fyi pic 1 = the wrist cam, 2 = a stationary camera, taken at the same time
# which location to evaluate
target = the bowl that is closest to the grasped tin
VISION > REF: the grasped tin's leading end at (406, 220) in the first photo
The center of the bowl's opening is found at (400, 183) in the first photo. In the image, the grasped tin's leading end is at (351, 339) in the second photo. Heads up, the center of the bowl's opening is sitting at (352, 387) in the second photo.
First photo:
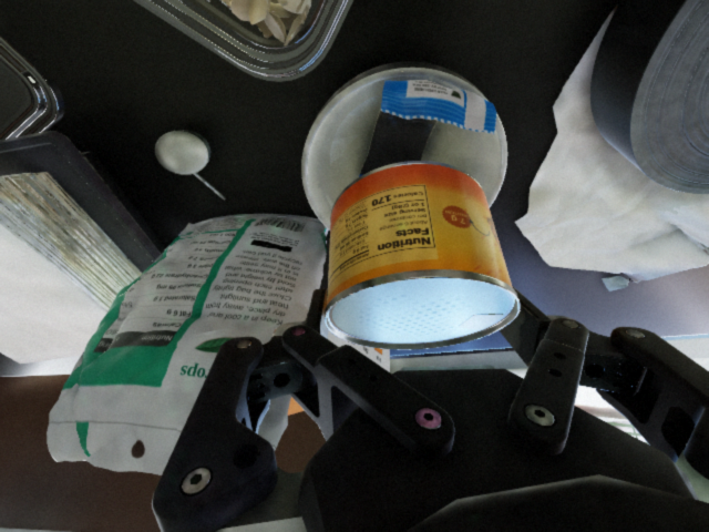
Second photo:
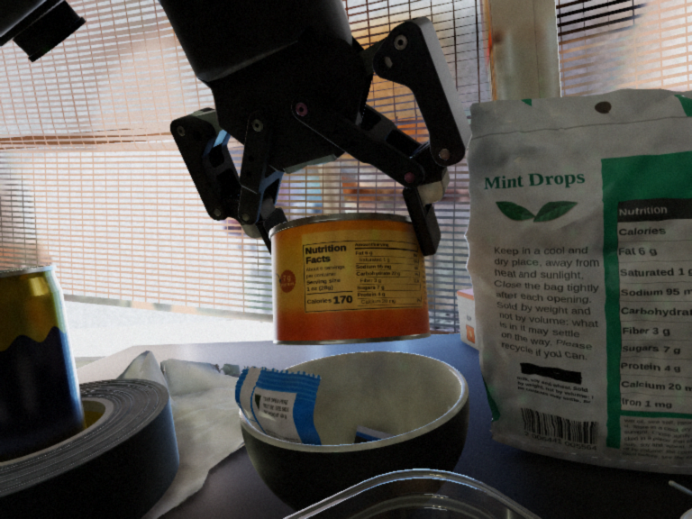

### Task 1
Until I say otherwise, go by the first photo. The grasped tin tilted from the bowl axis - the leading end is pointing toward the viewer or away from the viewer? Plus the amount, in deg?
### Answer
toward, 13.8°
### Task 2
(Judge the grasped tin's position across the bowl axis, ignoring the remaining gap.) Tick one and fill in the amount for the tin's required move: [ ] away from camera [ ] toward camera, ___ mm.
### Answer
Toward camera, 11 mm
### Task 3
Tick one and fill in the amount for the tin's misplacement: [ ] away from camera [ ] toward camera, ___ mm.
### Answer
Away from camera, 11 mm
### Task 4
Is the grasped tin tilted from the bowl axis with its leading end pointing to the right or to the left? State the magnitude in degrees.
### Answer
left, 0.7°
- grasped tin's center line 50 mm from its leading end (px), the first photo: (415, 303)
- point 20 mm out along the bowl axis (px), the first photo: (402, 202)
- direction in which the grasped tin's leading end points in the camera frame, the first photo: [0.00, -0.86, 0.52]
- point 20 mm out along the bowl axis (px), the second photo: (348, 349)
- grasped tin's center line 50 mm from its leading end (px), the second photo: (347, 248)
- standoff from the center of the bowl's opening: 22 mm
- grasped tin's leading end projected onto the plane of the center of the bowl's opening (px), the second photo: (356, 379)
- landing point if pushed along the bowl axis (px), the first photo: (404, 198)
